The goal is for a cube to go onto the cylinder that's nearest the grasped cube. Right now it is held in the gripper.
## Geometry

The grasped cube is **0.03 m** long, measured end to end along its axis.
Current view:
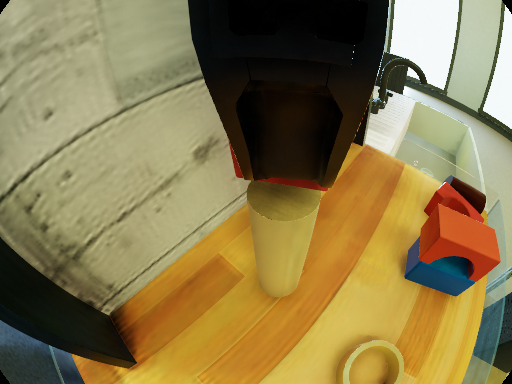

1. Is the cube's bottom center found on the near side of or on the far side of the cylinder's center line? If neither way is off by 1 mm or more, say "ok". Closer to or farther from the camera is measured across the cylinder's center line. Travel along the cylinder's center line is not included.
far side
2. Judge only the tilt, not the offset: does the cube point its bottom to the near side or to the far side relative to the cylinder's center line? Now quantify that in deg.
far side, 1 degree
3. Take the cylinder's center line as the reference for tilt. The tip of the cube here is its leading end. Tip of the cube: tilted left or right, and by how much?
Right by 2°
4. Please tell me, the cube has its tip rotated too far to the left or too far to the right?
Too far to the right.
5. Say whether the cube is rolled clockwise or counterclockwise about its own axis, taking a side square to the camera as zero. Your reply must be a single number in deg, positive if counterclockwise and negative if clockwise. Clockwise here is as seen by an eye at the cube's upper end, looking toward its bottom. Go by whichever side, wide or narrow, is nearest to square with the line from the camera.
-11
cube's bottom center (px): (289, 157)
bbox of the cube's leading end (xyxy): [235, 132, 332, 192]
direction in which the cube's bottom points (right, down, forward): [0.10, 0.69, 0.71]
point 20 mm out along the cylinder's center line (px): (285, 147)
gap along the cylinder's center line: 14.0 mm
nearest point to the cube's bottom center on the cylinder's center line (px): (285, 162)
